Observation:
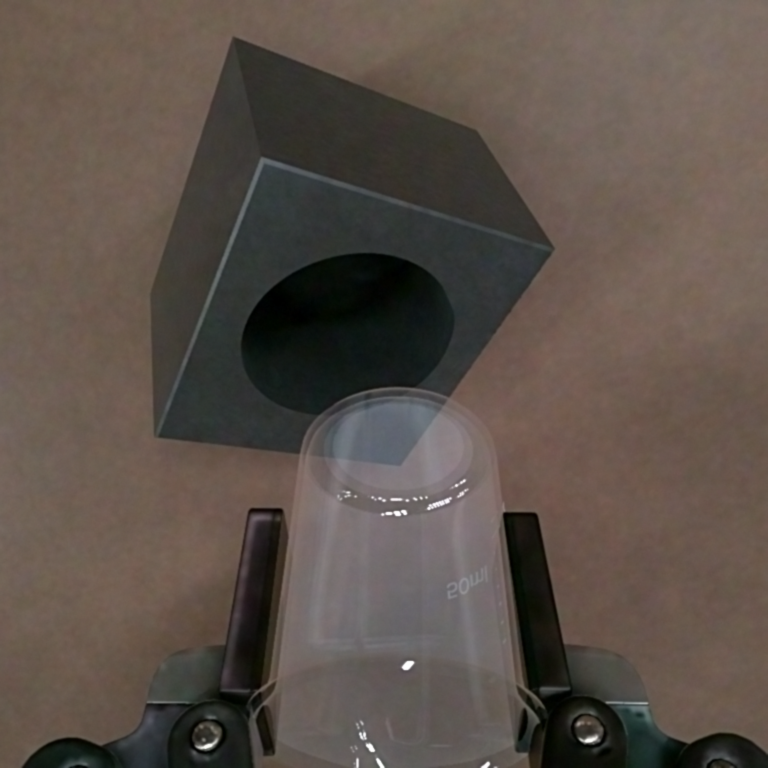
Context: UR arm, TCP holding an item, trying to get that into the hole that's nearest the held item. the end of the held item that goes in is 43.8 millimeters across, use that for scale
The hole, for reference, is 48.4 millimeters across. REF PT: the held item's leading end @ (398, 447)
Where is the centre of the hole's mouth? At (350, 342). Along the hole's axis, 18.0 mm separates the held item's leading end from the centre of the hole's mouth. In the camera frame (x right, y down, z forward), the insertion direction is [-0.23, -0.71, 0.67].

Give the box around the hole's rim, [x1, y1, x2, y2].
[240, 253, 454, 415]
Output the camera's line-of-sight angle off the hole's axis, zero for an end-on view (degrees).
44
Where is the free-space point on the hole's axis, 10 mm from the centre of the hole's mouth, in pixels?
(359, 373)
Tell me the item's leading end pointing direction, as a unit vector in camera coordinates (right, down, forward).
[0.02, -0.70, 0.72]
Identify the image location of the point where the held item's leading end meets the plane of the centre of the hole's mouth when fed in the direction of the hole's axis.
(380, 391)
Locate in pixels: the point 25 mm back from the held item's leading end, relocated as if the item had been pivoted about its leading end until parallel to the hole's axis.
(428, 541)
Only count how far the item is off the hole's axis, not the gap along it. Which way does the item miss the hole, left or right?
right
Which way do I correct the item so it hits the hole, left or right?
left
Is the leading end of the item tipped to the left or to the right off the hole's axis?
Right
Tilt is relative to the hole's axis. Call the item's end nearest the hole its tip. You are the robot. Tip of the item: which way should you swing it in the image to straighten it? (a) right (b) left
b
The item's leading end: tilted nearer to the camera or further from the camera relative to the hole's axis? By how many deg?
5° further
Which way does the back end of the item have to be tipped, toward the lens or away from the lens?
Away from the lens
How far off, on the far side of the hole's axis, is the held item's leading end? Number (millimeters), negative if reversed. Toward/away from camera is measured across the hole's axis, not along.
18.7
